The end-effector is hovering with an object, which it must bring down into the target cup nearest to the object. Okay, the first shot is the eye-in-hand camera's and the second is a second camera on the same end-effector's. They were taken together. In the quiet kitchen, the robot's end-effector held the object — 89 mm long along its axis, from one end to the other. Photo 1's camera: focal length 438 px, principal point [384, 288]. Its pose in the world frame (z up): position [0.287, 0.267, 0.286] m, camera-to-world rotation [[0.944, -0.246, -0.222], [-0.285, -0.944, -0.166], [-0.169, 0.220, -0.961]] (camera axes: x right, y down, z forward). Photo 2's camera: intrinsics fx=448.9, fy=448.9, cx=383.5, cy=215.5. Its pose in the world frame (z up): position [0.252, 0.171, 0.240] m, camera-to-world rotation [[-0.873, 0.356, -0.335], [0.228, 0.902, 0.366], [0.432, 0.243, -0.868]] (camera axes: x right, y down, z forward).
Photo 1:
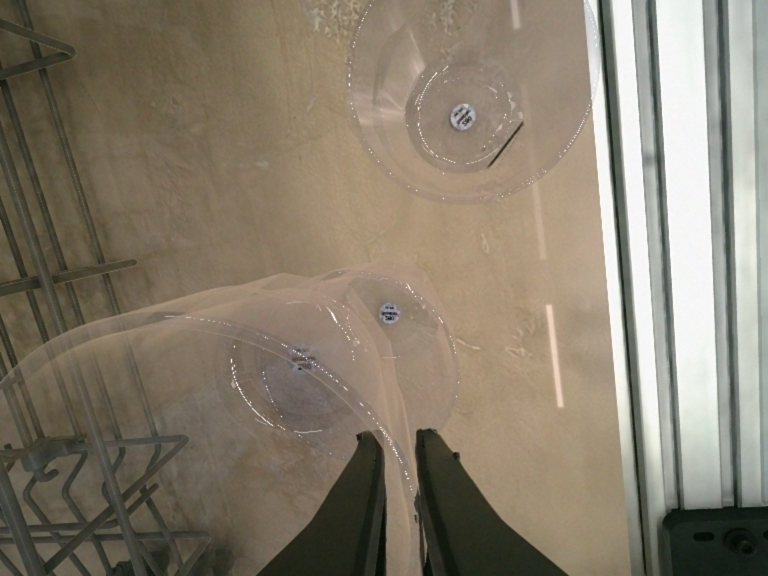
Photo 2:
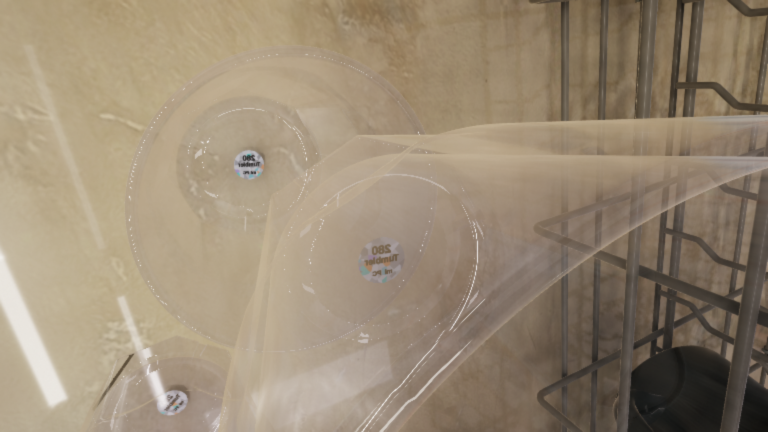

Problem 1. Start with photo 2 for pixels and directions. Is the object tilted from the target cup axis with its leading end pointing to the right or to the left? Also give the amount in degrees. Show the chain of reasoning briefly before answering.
Leading end at [378, 256]
50 mm back along its center line: [473, 361]
If it were straight, that would be at [503, 352]
The difference has a component of 29.8 px to the left
At about 5.1 px/mm, that's 29.8 / 5.1 = 5.8 mm
Its tail end leans asin(5.8 / 50) = 7° that way, so its leading end points to the right
Answer: right, 7 degrees
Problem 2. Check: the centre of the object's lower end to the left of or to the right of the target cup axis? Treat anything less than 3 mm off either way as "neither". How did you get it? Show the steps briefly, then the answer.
Leading end at [378, 256], target cup at [305, 212]
Gap along the axis ≈ 11.4 mm
Pushed straight in, it lands at [361, 243]
Its miss has a component of 55.2 px to the right
Scale that way ≈ 3.48 px/mm
Offset = 55.2 / 3.48 = 15.9 mm
Answer: right
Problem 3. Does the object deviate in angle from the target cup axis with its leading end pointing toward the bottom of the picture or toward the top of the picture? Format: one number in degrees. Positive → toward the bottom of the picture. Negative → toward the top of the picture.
0
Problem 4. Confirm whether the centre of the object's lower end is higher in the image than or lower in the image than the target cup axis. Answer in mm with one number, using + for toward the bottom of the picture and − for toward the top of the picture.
11.2
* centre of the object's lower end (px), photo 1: [305, 355]
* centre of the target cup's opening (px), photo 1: [355, 372]
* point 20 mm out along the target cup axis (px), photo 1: [342, 395]
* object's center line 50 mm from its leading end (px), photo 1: [262, 425]
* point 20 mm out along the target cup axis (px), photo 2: [330, 232]
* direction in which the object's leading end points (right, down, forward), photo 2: [-0.32, -0.26, 0.91]
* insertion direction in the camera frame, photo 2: [-0.43, -0.24, 0.87]
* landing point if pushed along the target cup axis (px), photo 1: [315, 345]
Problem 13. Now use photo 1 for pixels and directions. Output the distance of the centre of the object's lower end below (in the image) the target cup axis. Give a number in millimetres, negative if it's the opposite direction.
-10.6
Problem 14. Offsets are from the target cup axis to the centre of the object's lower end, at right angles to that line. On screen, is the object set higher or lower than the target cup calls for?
higher
